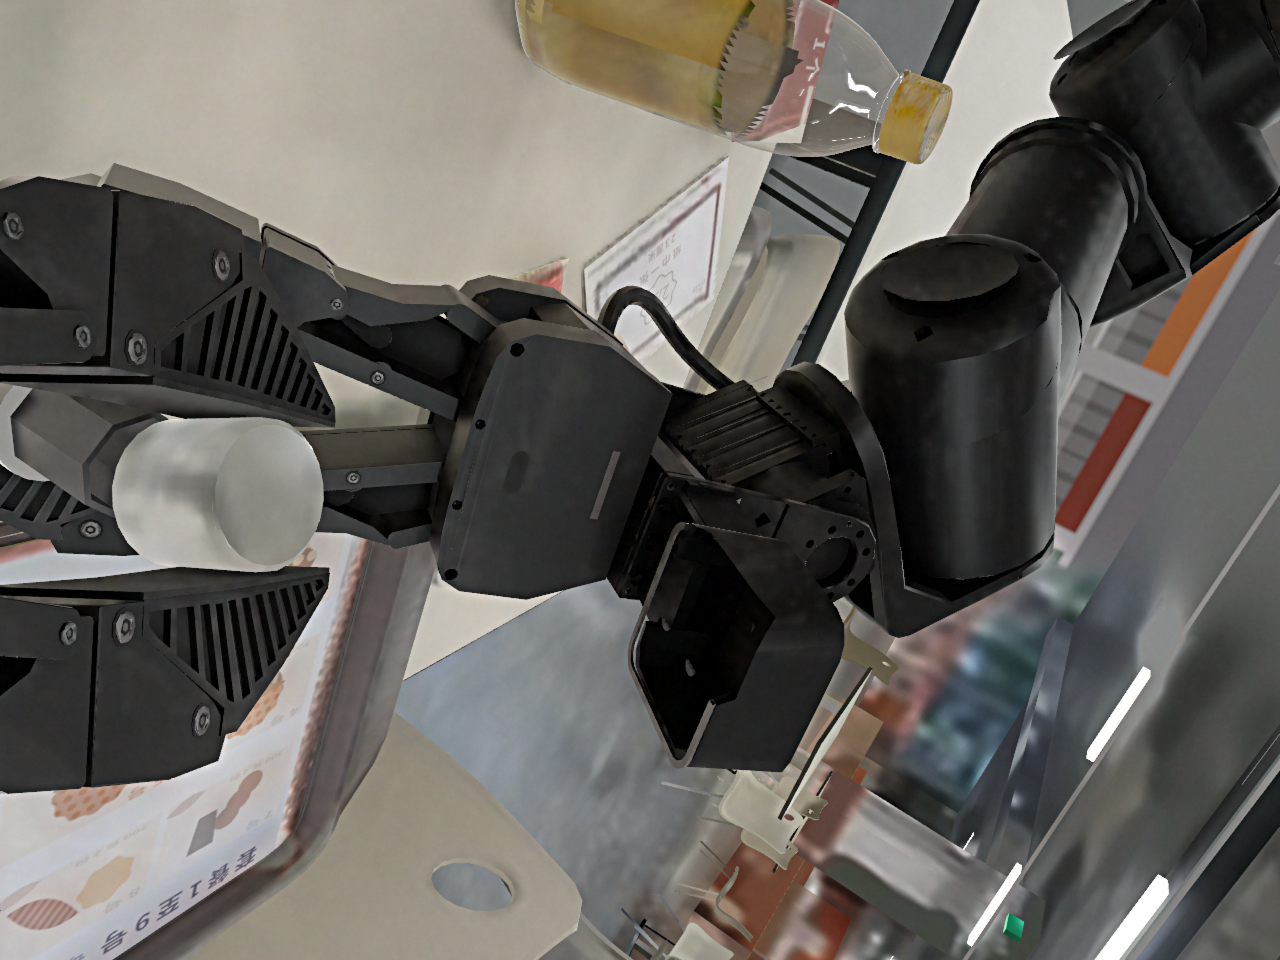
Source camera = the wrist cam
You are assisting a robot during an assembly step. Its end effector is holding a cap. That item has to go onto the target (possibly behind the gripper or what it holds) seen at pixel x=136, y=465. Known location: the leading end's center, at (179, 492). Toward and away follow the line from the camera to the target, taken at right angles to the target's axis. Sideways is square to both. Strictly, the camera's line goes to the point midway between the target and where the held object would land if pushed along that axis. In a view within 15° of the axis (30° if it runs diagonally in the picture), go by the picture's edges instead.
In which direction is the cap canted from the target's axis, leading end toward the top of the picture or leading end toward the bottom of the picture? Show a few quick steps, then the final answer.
Leading end at (179, 492)
20 mm back along its center line: (251, 494)
If it were straight, that would be at (248, 537)
The difference has a component of 37.5 px toward the top of the picture
At about 5.24 px/mm, that's 37.5 / 5.24 = 7.2 mm
Its back end leans asin(7.2 / 20) = 21° that way, so its leading end points toward the bottom of the picture
Final answer: down
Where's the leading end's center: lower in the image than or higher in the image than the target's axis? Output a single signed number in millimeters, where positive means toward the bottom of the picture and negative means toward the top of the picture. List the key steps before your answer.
Leading end at (179, 492), target at (136, 465)
Gap along the axis ≈ 13.4 mm
Pushed straight on, it lands at (136, 464)
Its miss has a component of 1.2 px toward the top of the picture
Scale that way ≈ 4.97 px/mm
Offset = 1.2 / 4.97 = 0.2 mm
Final answer: -0.2
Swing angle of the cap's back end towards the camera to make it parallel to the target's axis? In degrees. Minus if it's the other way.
-15
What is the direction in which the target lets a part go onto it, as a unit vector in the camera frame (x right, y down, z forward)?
[-0.83, -0.44, 0.33]
